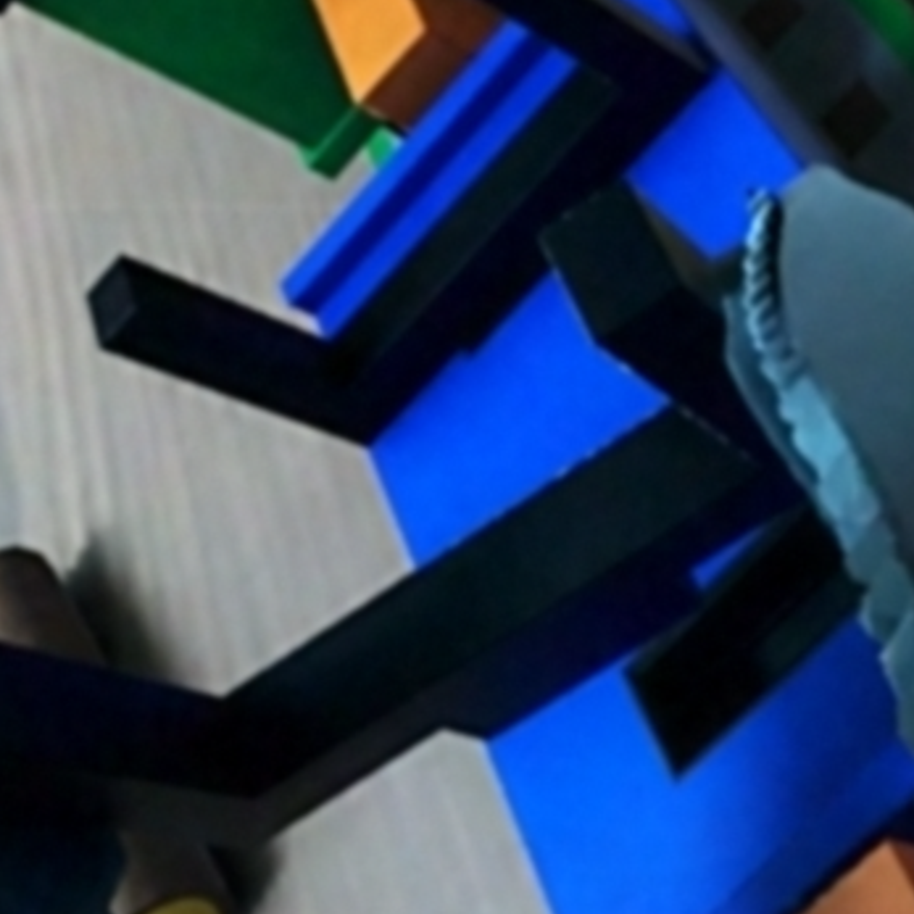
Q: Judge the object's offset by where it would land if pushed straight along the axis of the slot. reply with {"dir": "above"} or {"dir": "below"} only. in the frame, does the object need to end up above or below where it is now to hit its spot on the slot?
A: {"dir": "above"}

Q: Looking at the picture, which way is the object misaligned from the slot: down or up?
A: Down

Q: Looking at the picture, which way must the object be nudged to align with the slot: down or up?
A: Up

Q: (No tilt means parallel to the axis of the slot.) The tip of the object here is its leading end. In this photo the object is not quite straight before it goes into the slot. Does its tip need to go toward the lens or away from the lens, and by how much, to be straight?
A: Toward the lens, 16°

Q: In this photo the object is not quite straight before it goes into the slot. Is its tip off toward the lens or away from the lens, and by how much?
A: Away from the lens, 16°

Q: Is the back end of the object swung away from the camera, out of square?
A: No

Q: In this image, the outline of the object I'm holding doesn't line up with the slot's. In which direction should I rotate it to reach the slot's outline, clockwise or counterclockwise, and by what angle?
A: Counterclockwise, 7°.

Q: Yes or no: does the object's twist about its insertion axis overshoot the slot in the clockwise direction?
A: Yes

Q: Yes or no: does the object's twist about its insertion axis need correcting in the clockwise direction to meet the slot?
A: No

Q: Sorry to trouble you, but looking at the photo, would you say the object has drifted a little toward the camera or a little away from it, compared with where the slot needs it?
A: away
